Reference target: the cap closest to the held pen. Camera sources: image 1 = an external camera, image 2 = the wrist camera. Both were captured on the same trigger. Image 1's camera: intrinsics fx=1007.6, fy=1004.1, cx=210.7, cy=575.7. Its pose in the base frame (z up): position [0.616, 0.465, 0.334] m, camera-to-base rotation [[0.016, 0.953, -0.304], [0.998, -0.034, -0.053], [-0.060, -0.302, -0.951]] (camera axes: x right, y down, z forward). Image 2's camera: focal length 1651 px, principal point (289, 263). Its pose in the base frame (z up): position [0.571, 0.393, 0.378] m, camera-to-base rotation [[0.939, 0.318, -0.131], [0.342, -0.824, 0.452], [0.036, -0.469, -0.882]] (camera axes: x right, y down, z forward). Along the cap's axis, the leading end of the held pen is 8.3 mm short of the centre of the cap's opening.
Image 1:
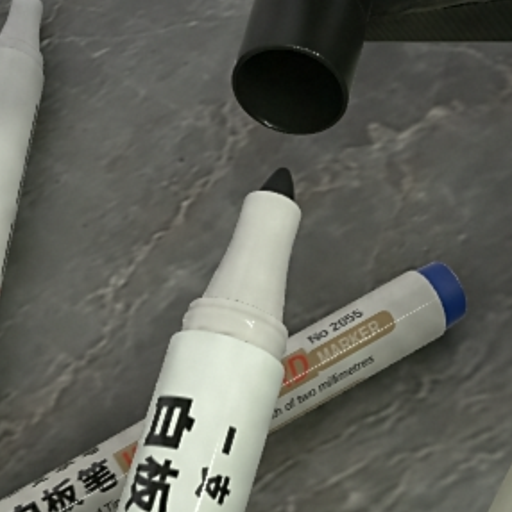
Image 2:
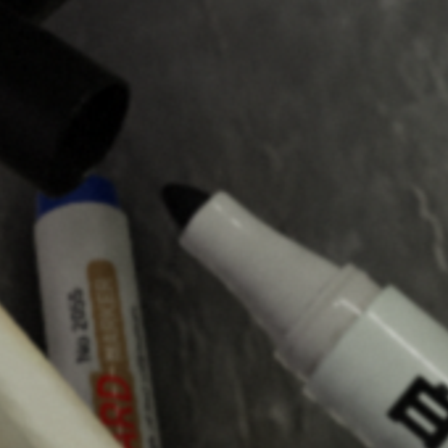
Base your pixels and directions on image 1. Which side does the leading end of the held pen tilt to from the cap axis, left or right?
Right
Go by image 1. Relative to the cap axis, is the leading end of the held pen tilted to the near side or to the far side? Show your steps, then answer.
If it were straight, the held pen would be seen about 53° from end-on
It's seen about 62° from end-on
Its back end leans 62 - 53 = 9° to the far side, so its leading end points to the near side
Answer: Near side
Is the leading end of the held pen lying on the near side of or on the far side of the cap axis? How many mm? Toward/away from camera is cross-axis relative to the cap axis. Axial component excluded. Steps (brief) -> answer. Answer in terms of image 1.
Image 1: leading end at (285, 168), cap at (289, 92)
Image 2: leading end at (163, 186), cap at (88, 139)
Let g be the gap along the axis, d the offset away from image 1's camera, and s the offset to the right in image 1
s ≈ 1.9 mm
In image 1 it looks 7.8 mm out along the axis: 0.76 g + 0.65 d - 0.01 s = 7.8
In image 2 it looks -0.2 mm across the axis (down is positive): 0.57 d - 0.82 s = -0.2
Solving: g = 8.3 mm, d = 2.4 mm
Answer: Far side, 2.4 mm
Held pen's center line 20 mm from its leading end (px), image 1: (237, 325)
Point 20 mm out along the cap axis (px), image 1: (249, 237)
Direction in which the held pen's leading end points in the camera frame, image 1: [0.28, -0.95, 0.10]
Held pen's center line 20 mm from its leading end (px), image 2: (317, 313)
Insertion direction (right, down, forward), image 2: [-0.82, -0.53, 0.22]
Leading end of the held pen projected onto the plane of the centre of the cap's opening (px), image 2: (98, 143)
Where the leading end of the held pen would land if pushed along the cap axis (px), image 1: (300, 110)
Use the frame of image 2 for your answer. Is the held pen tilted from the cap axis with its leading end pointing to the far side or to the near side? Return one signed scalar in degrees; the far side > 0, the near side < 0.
-7
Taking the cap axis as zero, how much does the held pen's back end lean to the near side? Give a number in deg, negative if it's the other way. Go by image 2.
-7
